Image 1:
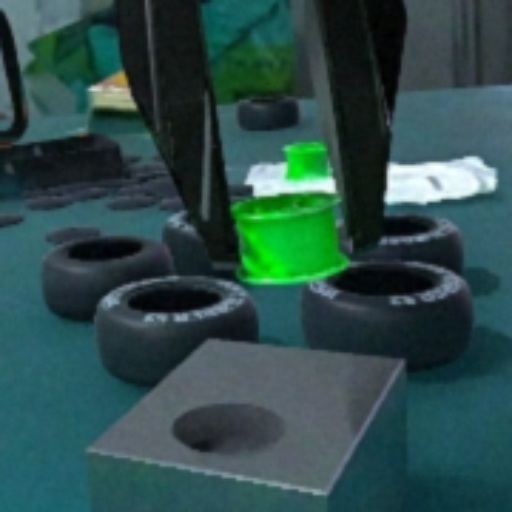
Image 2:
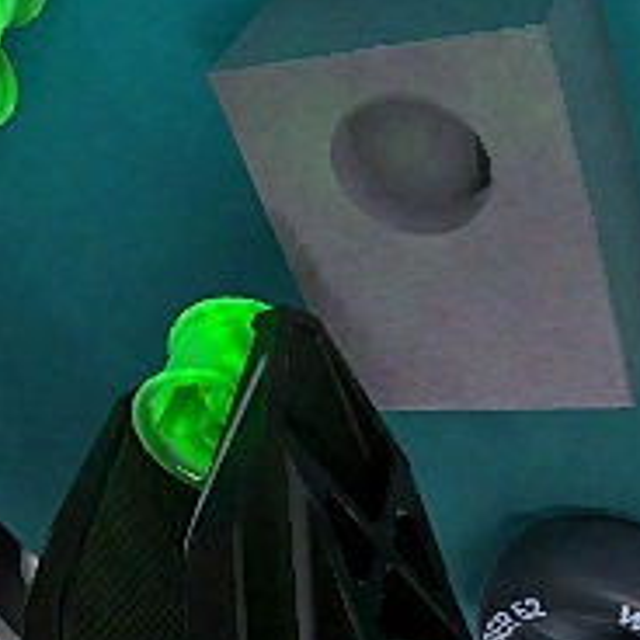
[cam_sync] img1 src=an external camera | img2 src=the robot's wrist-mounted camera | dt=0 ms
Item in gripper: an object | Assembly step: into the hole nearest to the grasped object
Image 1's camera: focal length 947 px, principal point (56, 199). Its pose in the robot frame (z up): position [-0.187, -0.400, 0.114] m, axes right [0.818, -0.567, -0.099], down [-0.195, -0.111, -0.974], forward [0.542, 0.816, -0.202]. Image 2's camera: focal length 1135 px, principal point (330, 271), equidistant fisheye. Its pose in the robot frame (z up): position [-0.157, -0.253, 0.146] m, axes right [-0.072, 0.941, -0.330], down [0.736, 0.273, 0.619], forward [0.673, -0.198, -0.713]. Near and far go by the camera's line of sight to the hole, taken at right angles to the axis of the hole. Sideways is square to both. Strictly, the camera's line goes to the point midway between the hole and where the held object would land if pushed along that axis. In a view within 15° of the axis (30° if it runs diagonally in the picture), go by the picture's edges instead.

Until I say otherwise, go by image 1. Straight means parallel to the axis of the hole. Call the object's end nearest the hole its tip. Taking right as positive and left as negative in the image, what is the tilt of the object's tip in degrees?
4°
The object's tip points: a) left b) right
b
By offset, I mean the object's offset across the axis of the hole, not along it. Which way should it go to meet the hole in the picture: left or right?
Left
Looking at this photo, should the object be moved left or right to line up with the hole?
It should be moved left.
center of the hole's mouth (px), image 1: (228, 427)
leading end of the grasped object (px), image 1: (291, 268)
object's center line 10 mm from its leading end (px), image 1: (284, 215)
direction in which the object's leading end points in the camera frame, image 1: [0.17, 0.97, 0.15]
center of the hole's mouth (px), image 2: (409, 167)
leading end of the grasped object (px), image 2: (252, 363)
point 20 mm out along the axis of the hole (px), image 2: (361, 263)
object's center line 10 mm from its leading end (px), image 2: (225, 424)
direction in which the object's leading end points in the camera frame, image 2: [0.25, -0.62, 0.75]
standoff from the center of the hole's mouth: 30.9 mm
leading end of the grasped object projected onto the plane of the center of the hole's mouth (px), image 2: (338, 209)
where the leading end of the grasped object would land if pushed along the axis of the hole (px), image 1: (299, 424)
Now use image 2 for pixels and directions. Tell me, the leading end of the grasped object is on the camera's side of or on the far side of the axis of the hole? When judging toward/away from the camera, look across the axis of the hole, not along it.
far side
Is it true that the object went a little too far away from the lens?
Yes
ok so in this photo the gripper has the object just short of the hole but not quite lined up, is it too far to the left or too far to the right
too far to the left
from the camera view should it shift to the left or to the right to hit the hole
to the right
